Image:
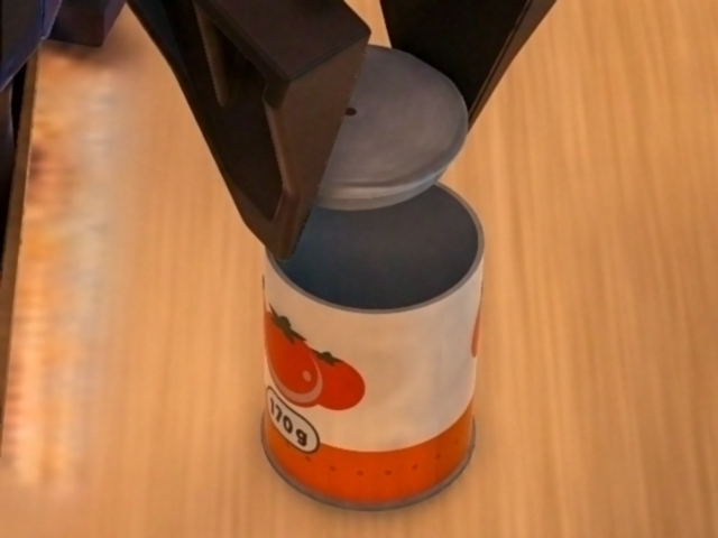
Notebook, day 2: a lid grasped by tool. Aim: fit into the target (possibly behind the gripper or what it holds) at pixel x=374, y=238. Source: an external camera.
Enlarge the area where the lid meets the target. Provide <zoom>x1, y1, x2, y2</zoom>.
<zoom>40, 0, 440, 400</zoom>
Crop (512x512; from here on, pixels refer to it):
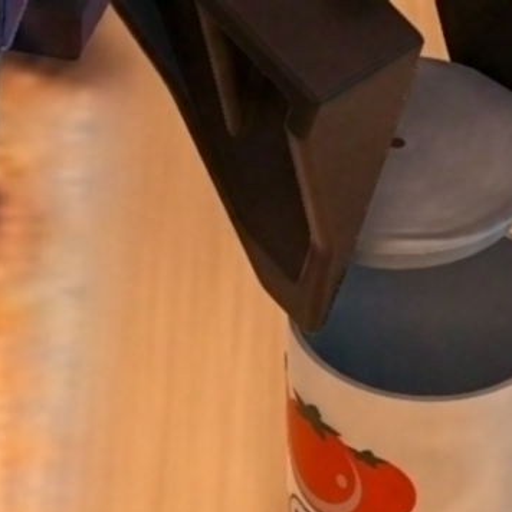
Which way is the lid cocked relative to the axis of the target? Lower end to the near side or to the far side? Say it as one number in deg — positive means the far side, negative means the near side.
0
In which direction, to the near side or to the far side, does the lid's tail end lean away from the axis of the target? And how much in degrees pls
0 degrees
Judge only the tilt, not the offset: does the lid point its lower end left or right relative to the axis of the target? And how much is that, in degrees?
0 degrees
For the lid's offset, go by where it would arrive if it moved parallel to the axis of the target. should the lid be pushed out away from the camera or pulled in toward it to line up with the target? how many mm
pulled in toward the camera, 5 mm
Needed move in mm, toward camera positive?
5 mm
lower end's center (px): (396, 181)
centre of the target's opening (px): (427, 304)
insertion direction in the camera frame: [-0.02, 0.74, 0.68]
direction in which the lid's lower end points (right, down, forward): [-0.01, 0.73, 0.68]
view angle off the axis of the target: 48 degrees
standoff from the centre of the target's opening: 21 mm
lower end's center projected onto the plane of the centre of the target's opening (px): (394, 281)
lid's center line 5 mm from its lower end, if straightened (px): (397, 156)
